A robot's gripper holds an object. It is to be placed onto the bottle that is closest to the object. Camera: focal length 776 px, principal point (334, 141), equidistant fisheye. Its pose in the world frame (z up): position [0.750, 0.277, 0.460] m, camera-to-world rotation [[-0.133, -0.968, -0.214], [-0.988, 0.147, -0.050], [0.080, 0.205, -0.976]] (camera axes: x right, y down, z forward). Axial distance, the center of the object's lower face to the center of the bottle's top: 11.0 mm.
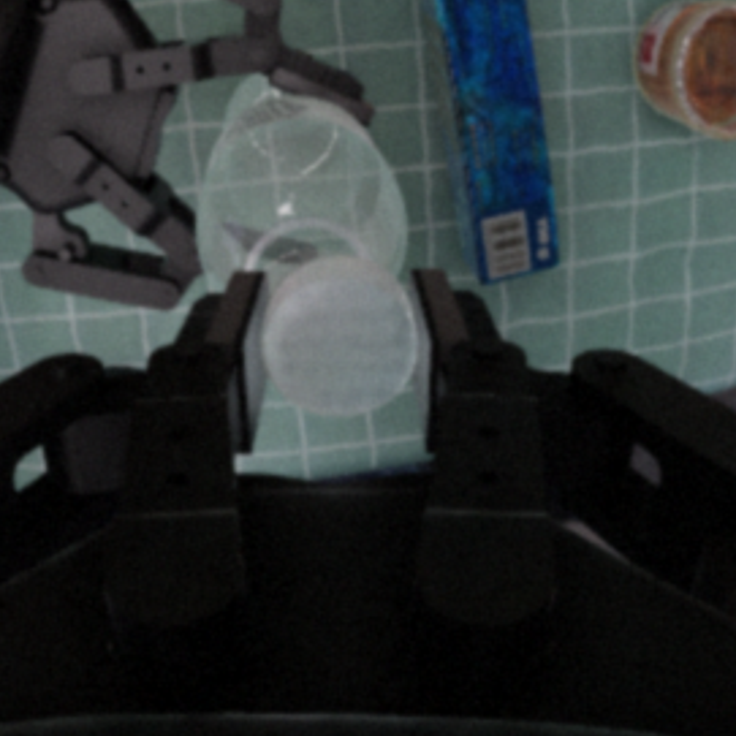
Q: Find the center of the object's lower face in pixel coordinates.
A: (338, 322)

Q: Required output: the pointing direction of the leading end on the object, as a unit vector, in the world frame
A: [-0.03, -0.08, -1.00]

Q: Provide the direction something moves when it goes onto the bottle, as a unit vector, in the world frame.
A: [0.00, 0.00, -1.00]

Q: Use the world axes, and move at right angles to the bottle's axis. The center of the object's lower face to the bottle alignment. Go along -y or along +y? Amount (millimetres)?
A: +y, 4.8 mm

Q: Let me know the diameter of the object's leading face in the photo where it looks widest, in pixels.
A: 148 px

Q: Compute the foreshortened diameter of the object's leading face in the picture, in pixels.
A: 133 px

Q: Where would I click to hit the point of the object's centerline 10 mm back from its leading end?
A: (338, 344)

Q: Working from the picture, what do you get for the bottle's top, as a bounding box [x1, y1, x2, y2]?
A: [252, 247, 371, 356]

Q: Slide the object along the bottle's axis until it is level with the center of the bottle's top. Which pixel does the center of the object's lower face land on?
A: (334, 301)

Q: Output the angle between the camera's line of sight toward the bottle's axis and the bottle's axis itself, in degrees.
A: 24°

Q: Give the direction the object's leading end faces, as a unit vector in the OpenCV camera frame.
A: [0.00, -0.19, 0.98]

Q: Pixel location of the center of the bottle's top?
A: (312, 303)

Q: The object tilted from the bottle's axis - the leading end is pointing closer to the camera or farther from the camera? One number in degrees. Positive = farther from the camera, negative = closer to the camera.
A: +1

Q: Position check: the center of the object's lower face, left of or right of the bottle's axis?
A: right

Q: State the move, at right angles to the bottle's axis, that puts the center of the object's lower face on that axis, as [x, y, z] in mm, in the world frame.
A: [0.3, 4.8, 0.0]
